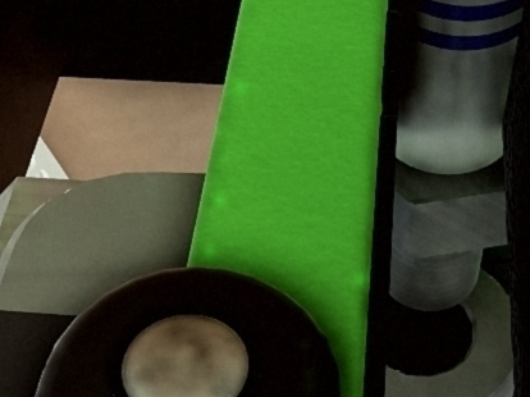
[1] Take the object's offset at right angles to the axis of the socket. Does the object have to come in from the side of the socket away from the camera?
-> Yes

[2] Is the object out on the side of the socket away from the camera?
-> Yes

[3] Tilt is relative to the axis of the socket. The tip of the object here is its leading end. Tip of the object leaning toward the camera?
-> No

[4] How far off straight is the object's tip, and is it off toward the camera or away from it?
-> 8°, away from the camera

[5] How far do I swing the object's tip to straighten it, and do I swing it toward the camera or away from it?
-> 8°, toward the camera
